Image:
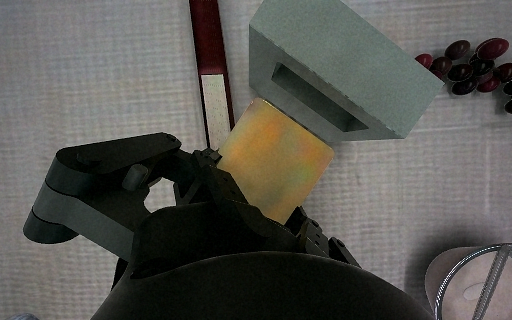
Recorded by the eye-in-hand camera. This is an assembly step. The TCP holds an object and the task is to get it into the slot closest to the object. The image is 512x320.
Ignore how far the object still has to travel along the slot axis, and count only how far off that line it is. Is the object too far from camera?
Yes
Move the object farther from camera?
No
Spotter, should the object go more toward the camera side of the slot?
Yes
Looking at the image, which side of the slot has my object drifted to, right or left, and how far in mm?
Left, 3.9 mm
